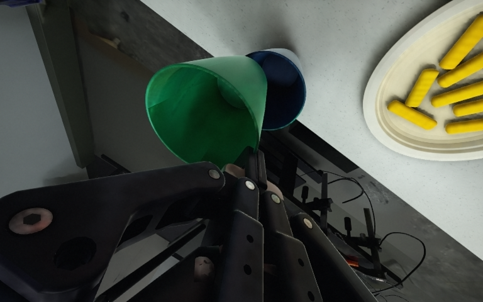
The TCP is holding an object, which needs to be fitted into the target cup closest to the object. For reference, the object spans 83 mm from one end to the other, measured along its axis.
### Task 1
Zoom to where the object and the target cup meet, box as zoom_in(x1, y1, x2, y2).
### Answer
zoom_in(100, 0, 340, 240)
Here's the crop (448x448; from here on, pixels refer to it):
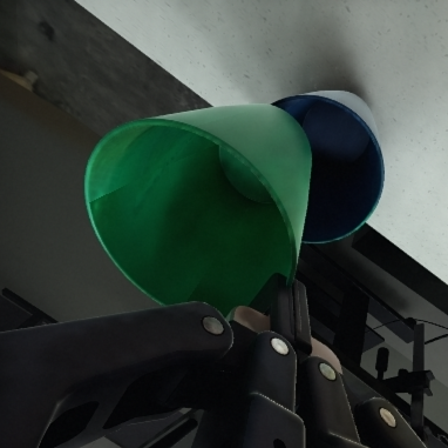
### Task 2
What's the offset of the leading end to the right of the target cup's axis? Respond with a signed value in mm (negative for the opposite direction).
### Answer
-22.4
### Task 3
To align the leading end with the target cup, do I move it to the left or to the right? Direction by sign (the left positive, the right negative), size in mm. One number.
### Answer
-22.4
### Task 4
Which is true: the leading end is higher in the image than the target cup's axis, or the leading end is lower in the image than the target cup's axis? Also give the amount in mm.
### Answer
higher, 9.1 mm
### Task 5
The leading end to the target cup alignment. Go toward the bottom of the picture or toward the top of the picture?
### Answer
down
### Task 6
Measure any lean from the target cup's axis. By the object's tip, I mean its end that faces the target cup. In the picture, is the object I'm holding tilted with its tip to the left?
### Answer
Yes
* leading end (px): (263, 157)
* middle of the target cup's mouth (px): (304, 179)
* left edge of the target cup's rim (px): (238, 169)
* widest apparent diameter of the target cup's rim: 147 px
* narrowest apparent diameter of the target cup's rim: 138 px
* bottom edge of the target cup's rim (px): (299, 240)
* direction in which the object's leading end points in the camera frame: [0.32, -0.61, 0.72]
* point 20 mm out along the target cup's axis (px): (293, 195)
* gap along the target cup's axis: 1.9 mm
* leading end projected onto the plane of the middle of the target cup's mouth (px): (264, 156)
